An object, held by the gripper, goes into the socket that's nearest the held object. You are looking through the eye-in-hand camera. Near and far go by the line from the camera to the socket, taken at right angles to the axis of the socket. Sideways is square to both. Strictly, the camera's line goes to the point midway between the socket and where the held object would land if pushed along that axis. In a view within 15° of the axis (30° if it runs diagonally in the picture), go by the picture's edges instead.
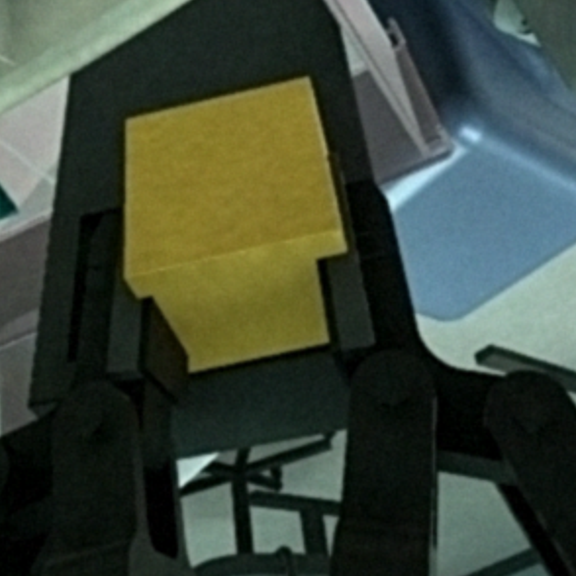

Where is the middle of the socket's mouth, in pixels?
(156, 267)
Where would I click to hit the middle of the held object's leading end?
(267, 274)
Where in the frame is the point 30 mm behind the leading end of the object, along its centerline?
(231, 187)
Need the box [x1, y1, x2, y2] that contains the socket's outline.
[66, 183, 244, 362]
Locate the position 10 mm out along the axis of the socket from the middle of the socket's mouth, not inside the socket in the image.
(140, 242)
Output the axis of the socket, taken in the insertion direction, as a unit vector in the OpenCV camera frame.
[0.19, 0.66, 0.73]
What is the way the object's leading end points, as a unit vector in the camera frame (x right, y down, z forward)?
[0.19, 0.65, 0.73]
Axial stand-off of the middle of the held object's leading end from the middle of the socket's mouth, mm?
3 mm
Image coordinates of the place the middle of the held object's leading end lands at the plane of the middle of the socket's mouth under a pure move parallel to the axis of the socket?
(269, 281)
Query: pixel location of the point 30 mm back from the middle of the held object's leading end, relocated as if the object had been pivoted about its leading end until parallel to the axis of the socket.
(230, 186)
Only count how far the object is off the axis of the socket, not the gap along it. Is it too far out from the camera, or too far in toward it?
Too far in toward the camera, 17 mm.
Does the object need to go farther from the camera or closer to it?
Farther from the camera, by 17 mm.
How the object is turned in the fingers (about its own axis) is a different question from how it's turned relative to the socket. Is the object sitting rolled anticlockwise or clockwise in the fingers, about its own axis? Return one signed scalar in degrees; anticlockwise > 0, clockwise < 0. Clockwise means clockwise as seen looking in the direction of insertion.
6
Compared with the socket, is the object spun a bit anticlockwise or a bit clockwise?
anticlockwise
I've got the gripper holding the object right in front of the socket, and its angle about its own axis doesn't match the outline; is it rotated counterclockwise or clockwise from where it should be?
It's rotated 2° counterclockwise from where it should be.
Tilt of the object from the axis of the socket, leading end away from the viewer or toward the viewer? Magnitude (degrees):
0°
